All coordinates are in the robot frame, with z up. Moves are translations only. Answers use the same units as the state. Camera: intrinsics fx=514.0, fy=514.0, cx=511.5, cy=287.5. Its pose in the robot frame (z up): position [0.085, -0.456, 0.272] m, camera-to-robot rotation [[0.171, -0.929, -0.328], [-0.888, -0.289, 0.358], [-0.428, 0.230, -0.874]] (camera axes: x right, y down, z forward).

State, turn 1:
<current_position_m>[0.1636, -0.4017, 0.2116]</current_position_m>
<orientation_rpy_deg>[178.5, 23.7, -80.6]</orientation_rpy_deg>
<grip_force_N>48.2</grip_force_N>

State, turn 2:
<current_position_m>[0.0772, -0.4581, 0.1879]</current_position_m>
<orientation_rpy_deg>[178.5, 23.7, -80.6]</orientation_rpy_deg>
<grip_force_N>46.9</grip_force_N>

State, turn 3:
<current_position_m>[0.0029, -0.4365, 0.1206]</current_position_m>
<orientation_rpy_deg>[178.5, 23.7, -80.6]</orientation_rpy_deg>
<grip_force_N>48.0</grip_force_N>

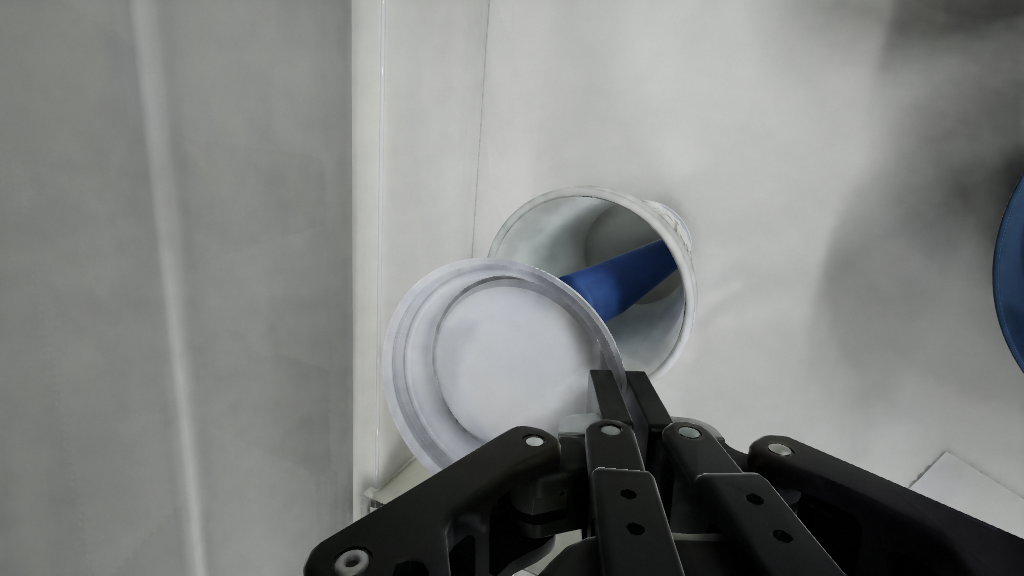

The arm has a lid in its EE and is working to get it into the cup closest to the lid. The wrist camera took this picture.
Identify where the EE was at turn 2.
[0.0772, -0.4581, 0.1879]

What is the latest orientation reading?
[178.5, 23.7, -80.6]

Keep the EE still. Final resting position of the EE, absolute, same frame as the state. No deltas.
[0.0029, -0.4365, 0.1206]
